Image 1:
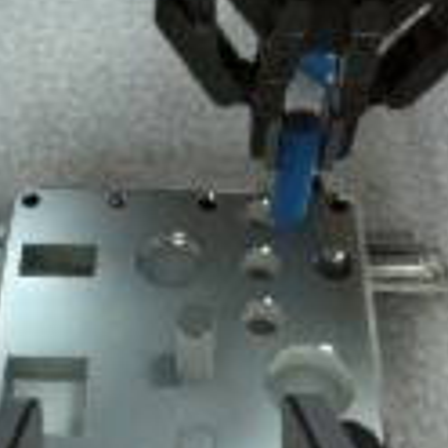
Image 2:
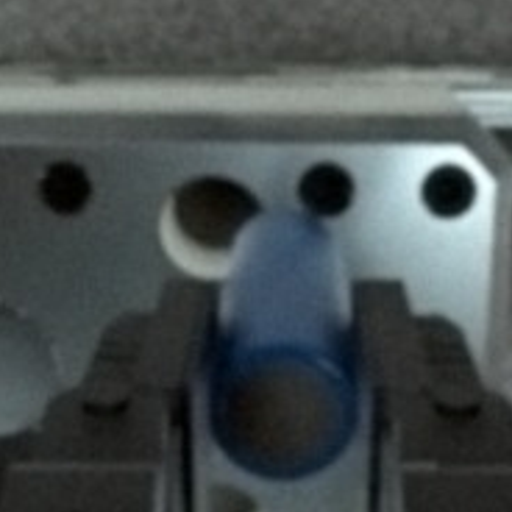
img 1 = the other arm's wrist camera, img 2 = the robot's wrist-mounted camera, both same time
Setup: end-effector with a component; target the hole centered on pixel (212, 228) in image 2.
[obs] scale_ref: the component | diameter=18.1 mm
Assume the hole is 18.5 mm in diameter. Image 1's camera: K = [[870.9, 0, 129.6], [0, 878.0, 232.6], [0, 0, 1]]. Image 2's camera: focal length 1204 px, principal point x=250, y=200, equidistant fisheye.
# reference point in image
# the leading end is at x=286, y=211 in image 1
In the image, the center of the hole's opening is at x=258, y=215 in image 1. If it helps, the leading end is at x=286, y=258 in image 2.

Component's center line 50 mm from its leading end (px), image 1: x=298, y=143
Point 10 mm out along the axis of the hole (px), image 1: x=260, y=203
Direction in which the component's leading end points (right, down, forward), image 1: [0.04, 0.60, 0.80]
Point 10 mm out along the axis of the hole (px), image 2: x=208, y=245
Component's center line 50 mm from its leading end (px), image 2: x=283, y=372
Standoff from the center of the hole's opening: 8 mm
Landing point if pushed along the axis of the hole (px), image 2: x=286, y=245
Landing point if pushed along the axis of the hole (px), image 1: x=284, y=220

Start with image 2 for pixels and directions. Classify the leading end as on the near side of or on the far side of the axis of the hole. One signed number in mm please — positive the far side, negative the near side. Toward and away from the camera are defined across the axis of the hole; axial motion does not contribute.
+1

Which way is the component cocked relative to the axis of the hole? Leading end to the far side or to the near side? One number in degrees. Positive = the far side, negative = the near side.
+1

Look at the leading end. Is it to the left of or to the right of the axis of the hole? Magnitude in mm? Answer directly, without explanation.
Right, 13 mm

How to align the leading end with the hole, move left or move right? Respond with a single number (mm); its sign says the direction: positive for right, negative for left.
-13
